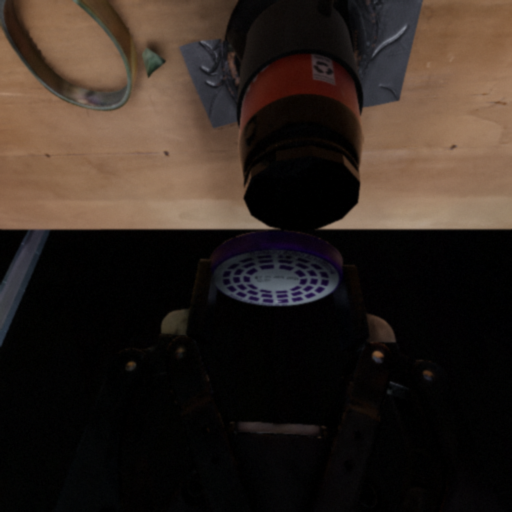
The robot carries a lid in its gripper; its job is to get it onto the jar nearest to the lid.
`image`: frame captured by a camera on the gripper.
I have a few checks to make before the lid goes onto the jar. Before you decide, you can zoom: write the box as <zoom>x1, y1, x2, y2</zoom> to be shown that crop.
<zoom>110, 50, 420, 360</zoom>
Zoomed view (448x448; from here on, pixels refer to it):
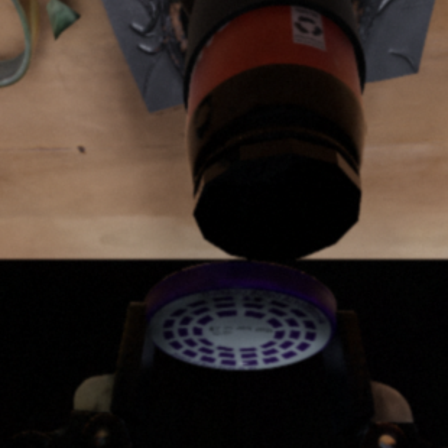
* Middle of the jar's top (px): (275,217)
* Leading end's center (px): (238,315)
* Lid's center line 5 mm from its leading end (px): (238,327)
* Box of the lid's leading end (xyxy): [144, 259, 335, 352]
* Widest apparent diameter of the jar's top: 169 px
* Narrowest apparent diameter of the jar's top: 106 px
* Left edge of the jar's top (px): (193,220)
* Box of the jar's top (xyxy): [193, 152, 361, 262]
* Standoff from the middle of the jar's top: 34 mm
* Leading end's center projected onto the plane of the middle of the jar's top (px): (239,238)
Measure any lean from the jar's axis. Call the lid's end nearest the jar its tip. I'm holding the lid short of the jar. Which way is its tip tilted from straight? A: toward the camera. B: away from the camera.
B
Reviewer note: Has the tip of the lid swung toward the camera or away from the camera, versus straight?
The tip has swung 3° away from the camera.
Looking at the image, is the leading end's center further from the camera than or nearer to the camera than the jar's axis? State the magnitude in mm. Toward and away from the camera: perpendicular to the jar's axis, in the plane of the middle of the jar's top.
Further, 12 mm
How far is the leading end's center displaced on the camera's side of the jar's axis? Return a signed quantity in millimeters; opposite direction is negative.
-12
